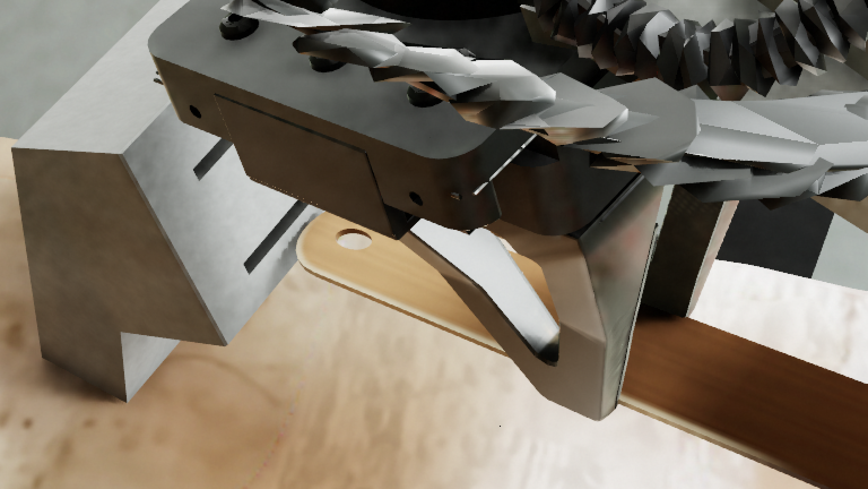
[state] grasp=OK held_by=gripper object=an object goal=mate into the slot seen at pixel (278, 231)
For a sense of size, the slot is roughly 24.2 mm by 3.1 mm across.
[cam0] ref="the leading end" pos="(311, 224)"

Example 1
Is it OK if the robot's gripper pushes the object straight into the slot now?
Not yet. Tilt the object's rear end 12.2 deg toward the top of the picture and 3.2 deg further from the camera, pivoting on its leading end. Shift the object 2.1 mm toward the bottom of the picture and 8.6 mm nearer to the camera. Then guide it straight in.

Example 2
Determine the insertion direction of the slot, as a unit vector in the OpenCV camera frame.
[-0.79, -0.07, 0.60]

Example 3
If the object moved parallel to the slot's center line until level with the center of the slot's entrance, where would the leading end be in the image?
(306, 224)
